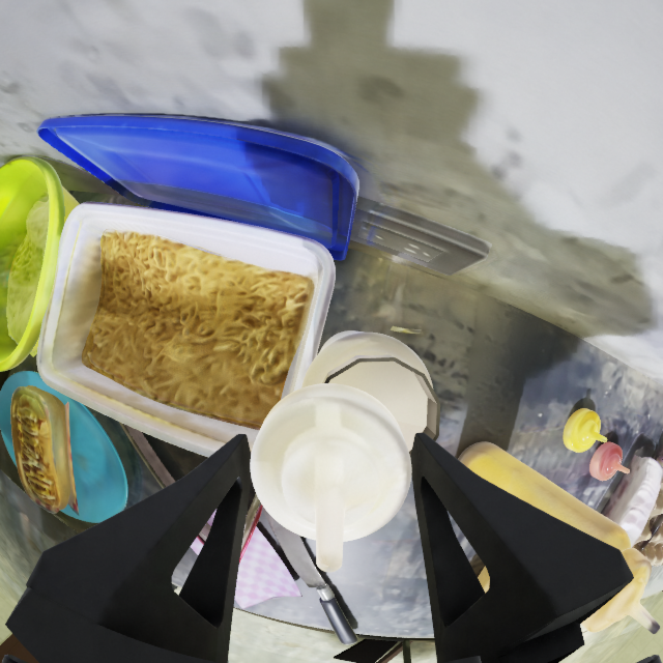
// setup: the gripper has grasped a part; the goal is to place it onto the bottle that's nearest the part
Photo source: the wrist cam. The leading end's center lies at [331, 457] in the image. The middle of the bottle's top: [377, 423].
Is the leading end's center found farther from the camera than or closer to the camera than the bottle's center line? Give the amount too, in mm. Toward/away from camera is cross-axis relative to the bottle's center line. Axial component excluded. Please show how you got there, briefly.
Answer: Leading end at [331, 457], bottle at [377, 423]
Gap along the axis ≈ 4.7 mm
Pushed straight on, it lands at [331, 452]
Its miss has a component of 19.9 px farther from the camera
Scale that way ≈ 2.5 px/mm
Offset = 19.9 / 2.5 = 8.0 mm
=> Farther, 8.0 mm
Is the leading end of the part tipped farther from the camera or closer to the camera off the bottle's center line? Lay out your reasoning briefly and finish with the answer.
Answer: Leading end at [331, 457]
50 mm back along its center line: [328, 553]
If it were straight, that would be at [329, 538]
The difference has a component of 15.9 px farther from the camera
At about 3.35 px/mm, that's 15.9 / 3.35 = 4.7 mm
Its tail end leans asin(4.7 / 50) = 5° that way, so its leading end points closer to the camera
=> Closer
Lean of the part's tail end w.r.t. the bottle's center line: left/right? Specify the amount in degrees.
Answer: Left, 1°
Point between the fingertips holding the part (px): [331, 449]
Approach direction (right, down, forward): [0.00, 0.00, 1.00]
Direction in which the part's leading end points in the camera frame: [0.01, -0.10, 0.99]
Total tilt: 6°
